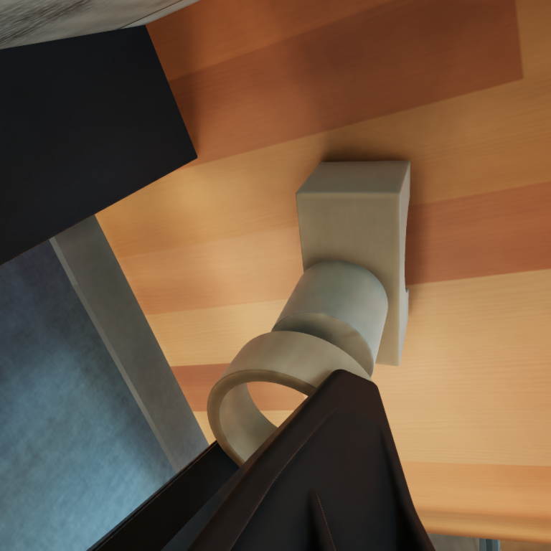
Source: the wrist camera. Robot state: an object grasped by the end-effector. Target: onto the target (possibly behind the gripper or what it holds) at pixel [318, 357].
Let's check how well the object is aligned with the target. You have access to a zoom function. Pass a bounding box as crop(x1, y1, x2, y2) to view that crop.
crop(200, 260, 430, 490)
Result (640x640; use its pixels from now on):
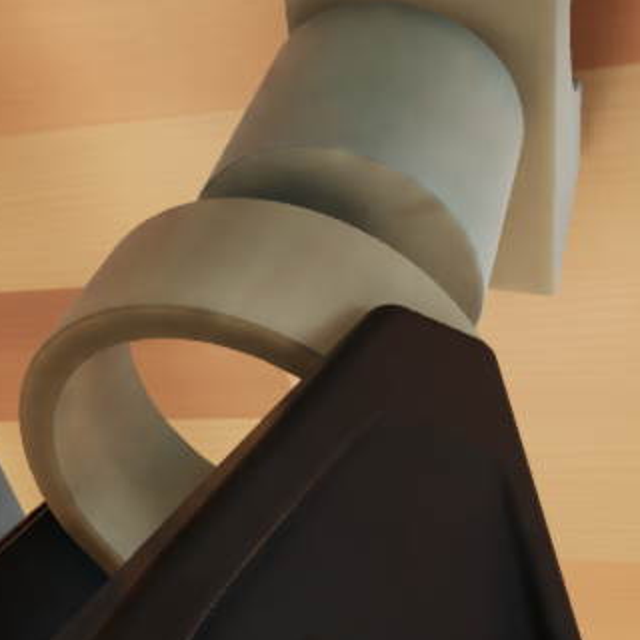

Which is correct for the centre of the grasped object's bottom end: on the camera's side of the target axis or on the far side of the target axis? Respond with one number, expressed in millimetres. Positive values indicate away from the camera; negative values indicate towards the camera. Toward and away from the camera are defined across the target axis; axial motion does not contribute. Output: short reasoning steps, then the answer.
Leading end at (290, 377), target at (330, 272)
Gap along the axis ≈ 8.9 mm
Pushed straight on, it lands at (315, 313)
Its miss has a component of 43.9 px away from the camera
Scale that way ≈ 7.69 px/mm
Offset = 43.9 / 7.69 = 5.7 mm
So: 5.7

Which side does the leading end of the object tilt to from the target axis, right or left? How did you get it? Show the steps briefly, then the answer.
Leading end at (290, 377)
10 mm back along its center line: (251, 454)
If it were straight, that would be at (259, 457)
The difference has a component of 9.4 px left
At about 11.75 px/mm, that's 9.4 / 11.75 = 0.8 mm
Its back end leans asin(0.8 / 10) = 5° that way, so its leading end points right
So: right
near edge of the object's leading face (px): (350, 222)
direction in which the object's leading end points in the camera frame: [0.39, -0.48, 0.79]
